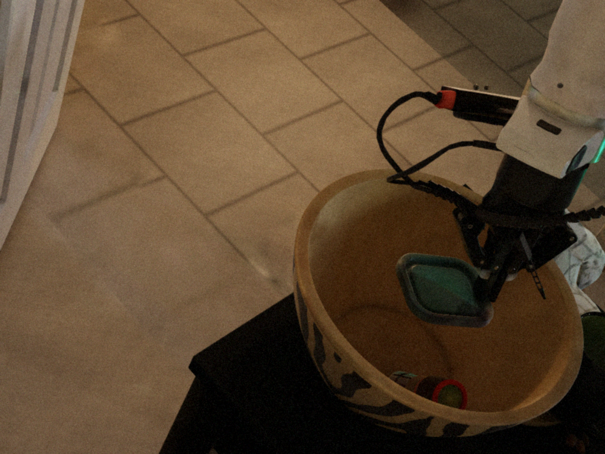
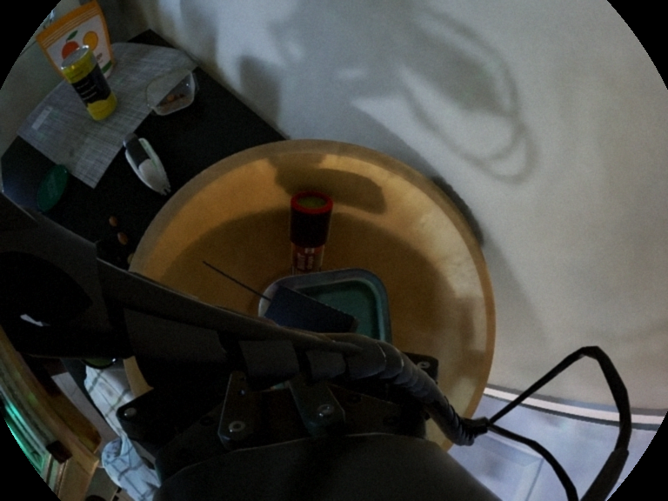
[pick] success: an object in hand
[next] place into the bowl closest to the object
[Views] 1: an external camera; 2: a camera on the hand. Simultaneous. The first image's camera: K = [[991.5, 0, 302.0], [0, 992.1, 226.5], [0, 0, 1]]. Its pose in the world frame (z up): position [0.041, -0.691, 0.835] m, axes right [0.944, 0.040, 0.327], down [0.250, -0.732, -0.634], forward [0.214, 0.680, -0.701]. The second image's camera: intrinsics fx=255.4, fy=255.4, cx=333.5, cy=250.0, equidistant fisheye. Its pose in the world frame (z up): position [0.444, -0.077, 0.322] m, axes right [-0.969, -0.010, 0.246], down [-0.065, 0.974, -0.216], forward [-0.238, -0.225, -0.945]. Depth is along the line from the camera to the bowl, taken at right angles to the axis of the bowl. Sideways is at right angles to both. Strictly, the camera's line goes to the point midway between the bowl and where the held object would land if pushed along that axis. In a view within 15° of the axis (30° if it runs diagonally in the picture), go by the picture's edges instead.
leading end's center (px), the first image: (442,291)
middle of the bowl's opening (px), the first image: (418,320)
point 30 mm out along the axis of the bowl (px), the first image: (430,303)
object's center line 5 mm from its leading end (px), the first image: (444,288)
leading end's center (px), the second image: (329,336)
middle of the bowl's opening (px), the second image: (319,330)
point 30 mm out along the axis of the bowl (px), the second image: (327,333)
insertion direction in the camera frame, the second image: [-0.25, 0.22, 0.94]
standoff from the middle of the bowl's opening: 51 mm
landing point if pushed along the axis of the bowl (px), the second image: (316,330)
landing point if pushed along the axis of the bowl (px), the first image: (421,320)
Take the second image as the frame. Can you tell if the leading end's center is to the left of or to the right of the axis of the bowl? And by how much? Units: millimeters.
left, 3 mm
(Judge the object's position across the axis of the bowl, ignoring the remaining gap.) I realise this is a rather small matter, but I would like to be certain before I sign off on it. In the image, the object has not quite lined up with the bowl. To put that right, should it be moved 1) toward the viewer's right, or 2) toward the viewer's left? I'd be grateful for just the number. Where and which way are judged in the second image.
1
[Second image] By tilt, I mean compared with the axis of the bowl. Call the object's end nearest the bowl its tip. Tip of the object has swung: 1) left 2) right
1
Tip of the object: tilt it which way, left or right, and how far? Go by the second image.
2.0° to the right
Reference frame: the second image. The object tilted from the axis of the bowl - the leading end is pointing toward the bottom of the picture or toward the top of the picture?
up
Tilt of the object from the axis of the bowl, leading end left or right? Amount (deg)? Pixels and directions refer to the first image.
right, 5.5°
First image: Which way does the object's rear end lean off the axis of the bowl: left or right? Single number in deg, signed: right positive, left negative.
-5.5
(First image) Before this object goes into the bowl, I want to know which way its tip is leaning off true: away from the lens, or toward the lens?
Toward the lens
